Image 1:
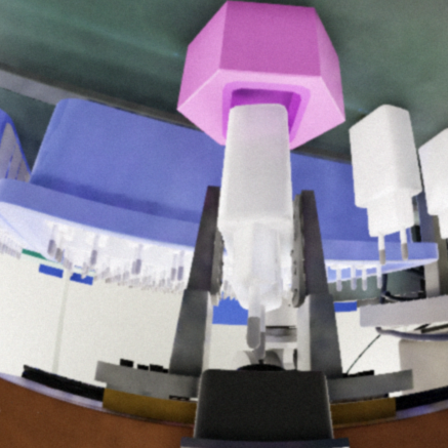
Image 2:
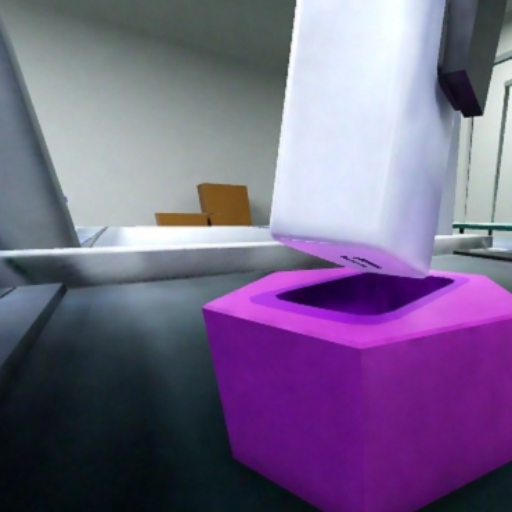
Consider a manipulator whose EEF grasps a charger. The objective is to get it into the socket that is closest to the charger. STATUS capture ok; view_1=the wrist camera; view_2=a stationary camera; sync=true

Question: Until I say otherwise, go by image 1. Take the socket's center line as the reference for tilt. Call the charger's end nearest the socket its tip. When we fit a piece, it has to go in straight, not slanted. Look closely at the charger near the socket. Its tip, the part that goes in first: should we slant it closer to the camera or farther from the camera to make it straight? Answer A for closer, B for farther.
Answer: A

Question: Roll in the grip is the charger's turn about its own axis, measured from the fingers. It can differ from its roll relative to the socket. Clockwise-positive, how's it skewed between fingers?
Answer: -8°

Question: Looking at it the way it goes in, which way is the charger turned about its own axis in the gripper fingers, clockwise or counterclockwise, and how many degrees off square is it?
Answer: 8° counterclockwise

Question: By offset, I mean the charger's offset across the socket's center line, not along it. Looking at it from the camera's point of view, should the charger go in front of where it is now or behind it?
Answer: front

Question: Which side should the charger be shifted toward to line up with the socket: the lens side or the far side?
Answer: the lens side

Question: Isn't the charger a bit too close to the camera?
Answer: No

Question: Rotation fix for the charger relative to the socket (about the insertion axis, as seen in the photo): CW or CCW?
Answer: CW

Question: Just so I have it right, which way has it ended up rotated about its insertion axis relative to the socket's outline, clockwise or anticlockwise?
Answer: Anticlockwise
